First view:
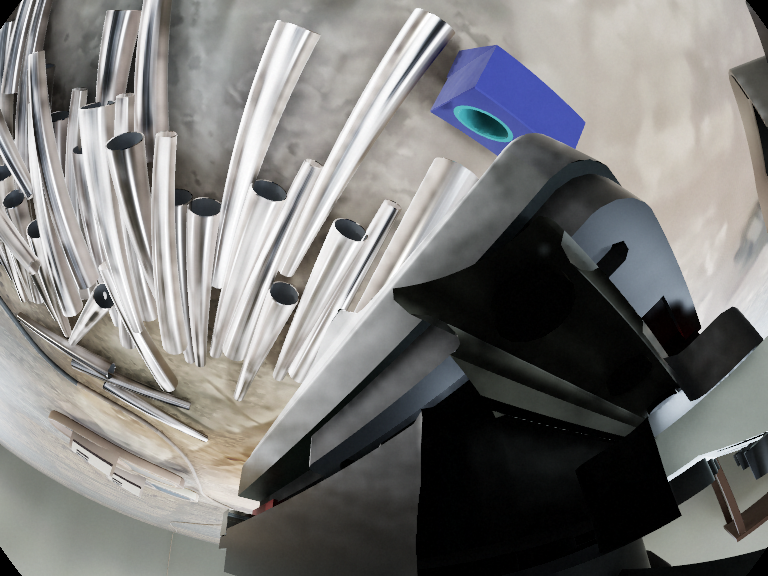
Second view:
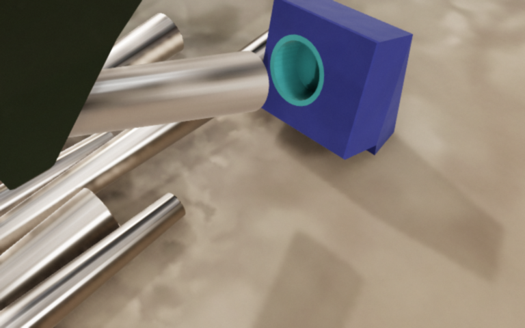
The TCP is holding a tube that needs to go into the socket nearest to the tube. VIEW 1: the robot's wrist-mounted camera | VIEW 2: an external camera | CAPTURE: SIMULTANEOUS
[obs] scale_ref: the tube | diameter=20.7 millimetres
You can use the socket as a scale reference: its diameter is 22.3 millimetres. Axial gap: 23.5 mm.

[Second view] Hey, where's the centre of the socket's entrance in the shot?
[295, 71]

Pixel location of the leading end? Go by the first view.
[457, 171]

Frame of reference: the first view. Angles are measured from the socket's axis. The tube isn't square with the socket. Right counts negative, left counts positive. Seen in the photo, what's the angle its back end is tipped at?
2°

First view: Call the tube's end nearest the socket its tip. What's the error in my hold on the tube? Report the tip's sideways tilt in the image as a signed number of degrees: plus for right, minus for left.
2°

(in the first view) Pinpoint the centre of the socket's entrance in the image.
[483, 124]

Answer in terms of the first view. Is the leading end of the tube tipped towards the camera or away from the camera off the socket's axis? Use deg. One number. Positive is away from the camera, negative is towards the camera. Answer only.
5

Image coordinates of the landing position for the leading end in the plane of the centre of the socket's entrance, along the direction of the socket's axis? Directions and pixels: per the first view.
[482, 123]

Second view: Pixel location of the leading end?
[249, 81]

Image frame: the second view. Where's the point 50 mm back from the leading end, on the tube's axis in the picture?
[115, 99]

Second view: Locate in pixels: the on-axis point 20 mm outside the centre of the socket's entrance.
[257, 81]

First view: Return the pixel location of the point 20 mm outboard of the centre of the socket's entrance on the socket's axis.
[462, 165]

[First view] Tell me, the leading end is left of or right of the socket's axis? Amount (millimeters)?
left, 0.6 mm

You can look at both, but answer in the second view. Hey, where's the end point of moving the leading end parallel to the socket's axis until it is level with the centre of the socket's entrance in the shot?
[294, 69]

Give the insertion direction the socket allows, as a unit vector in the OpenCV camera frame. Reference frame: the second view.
[0.70, -0.29, 0.65]
